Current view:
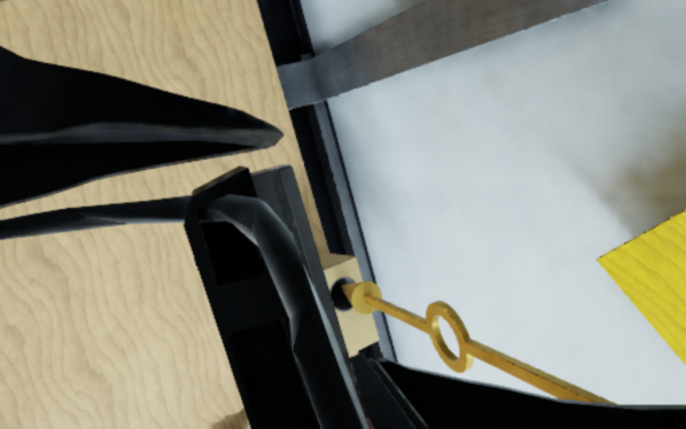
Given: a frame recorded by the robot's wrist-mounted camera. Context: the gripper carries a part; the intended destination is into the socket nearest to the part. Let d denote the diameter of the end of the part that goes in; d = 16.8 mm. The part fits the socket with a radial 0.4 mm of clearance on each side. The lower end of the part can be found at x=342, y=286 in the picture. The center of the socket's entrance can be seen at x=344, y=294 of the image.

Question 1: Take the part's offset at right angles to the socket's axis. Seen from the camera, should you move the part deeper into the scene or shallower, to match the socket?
Deeper
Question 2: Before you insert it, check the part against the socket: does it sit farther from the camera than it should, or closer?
Closer
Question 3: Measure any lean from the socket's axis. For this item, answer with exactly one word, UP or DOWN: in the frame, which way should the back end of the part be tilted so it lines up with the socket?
UP
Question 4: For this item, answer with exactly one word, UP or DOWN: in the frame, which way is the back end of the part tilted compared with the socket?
DOWN
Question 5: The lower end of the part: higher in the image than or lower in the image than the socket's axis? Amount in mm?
3.9 mm higher
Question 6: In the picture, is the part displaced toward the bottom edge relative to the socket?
No
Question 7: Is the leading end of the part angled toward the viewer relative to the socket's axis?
no
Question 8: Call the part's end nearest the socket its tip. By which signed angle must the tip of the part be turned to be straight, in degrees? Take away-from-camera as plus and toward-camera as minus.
-8°
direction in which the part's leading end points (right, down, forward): [-0.35, -0.05, 0.93]
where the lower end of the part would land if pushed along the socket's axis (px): x=340, y=286
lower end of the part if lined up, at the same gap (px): x=346, y=294
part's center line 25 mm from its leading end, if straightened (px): x=366, y=291
